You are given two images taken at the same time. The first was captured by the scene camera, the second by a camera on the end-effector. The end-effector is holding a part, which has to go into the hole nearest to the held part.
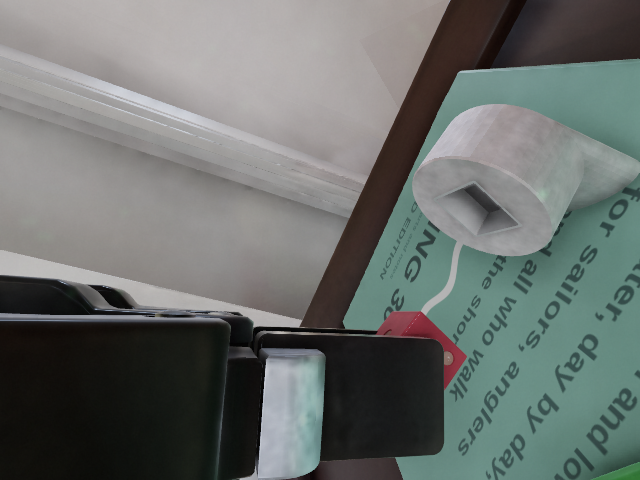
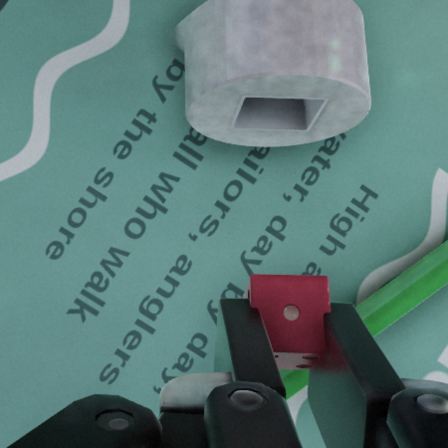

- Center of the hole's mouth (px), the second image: (277, 114)
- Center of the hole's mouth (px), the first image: (474, 211)
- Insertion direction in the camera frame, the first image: [0.58, -0.76, 0.31]
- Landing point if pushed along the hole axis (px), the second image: (275, 124)
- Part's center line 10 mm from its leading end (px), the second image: (286, 336)
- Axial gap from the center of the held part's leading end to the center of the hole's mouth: 34 mm
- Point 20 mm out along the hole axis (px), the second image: (282, 208)
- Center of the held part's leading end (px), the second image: (283, 285)
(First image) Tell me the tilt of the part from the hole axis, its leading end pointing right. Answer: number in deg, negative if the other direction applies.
5.4
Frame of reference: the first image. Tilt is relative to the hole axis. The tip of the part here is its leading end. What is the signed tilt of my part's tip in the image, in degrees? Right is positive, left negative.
5.4°
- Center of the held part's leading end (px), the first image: (427, 331)
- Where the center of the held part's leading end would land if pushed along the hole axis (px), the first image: (491, 223)
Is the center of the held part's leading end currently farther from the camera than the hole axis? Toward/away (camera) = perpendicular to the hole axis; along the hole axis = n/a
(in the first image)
Yes
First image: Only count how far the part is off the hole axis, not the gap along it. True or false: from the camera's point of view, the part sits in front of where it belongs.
False
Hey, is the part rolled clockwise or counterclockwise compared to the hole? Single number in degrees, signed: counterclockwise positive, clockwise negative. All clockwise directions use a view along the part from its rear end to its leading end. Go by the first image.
3.5
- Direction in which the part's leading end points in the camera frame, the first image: [0.65, -0.70, 0.30]
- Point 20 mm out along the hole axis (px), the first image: (438, 271)
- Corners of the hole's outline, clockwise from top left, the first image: (435, 199), (474, 182), (519, 224), (475, 235)
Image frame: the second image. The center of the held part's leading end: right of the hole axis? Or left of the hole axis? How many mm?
0 mm
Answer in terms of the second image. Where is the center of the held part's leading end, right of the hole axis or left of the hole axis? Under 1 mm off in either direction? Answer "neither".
neither
